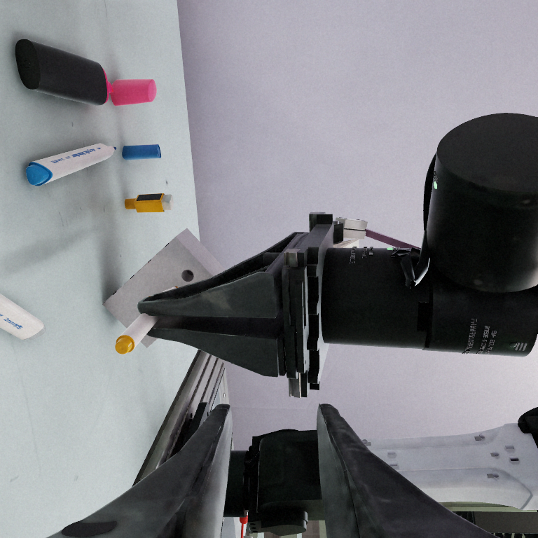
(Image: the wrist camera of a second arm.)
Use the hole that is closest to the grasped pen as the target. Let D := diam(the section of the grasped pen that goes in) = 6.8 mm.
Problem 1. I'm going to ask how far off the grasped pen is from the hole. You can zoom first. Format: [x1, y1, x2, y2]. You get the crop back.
[130, 220, 230, 320]
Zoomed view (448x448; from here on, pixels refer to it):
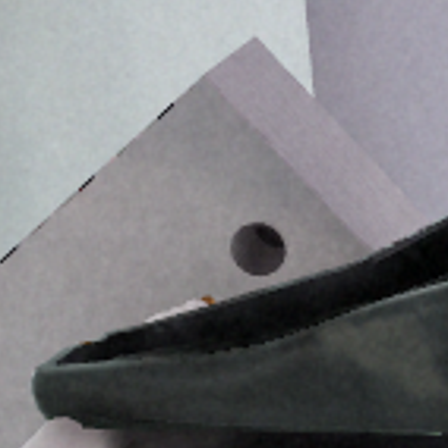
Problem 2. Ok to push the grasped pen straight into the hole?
Not yet. Shift the grasped pen 3 mm right and 2 mm up in the image. Then slide it straight in.
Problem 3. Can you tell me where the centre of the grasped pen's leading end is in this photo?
(208, 301)
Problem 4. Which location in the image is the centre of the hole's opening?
(258, 249)
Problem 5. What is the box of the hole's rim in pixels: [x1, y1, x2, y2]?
[230, 222, 285, 276]
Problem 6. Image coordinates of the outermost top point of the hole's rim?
(256, 222)
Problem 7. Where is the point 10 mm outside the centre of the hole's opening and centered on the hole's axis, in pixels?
(242, 268)
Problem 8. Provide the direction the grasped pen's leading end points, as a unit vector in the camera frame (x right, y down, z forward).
[0.08, -0.28, 0.96]
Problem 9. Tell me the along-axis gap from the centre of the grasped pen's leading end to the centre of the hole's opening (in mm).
20 mm
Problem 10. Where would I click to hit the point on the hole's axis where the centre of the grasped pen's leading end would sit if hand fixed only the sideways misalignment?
(225, 288)
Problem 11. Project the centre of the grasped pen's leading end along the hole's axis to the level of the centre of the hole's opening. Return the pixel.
(242, 261)
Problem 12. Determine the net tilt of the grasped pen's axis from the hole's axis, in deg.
1°
